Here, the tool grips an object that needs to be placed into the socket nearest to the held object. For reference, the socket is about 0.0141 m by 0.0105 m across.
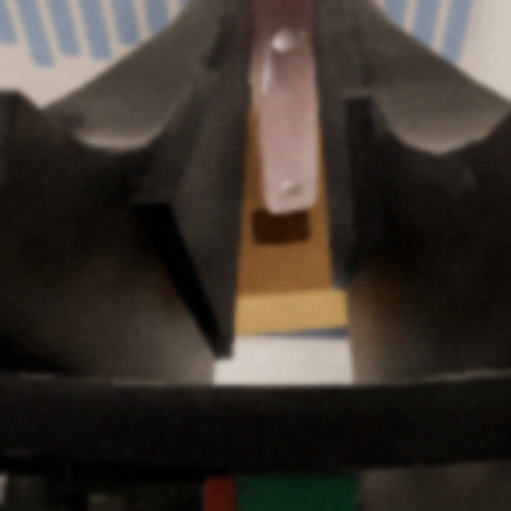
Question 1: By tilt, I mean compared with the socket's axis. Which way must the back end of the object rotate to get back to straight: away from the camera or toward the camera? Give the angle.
Toward the camera, 3.0°
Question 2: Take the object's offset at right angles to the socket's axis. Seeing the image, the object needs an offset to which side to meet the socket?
The left
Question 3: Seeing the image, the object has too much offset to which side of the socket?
The right
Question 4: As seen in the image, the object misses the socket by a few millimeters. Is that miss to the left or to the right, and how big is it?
To the right, 1.9 mm
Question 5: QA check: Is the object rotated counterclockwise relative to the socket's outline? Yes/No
Yes
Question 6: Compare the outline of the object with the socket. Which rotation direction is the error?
Counterclockwise
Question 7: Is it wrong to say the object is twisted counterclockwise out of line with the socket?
No
